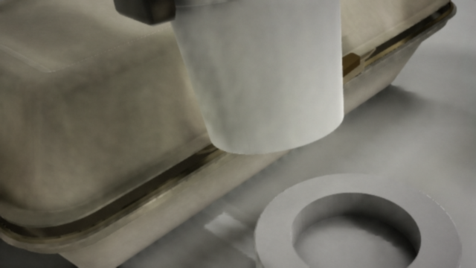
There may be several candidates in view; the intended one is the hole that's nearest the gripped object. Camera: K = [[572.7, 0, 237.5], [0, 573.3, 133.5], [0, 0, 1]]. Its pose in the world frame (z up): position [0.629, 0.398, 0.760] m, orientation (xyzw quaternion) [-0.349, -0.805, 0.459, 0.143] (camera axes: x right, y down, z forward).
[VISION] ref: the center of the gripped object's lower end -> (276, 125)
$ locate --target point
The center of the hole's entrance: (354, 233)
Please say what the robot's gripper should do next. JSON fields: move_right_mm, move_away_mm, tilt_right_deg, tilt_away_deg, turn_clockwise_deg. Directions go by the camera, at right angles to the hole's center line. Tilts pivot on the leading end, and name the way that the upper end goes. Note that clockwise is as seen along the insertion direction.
{"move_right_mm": 21.8, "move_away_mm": 2.6, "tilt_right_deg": 7, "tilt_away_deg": -10, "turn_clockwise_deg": 0}

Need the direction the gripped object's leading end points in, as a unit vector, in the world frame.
[0.05, 0.21, -0.98]

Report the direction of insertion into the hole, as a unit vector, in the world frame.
[0.00, 0.00, -1.00]

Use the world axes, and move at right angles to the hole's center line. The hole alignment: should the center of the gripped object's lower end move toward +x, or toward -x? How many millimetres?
16 mm -x

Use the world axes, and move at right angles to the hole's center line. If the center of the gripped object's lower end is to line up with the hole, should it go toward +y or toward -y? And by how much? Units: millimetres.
15 mm +y

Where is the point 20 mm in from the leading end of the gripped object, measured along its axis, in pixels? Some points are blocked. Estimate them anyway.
(262, 54)

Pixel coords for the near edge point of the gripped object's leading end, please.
(270, 153)

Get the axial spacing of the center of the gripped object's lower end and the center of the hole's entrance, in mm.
42

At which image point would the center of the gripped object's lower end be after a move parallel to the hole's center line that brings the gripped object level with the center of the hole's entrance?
(283, 238)

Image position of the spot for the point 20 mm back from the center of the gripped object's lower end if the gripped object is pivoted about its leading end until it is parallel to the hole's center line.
(271, 58)
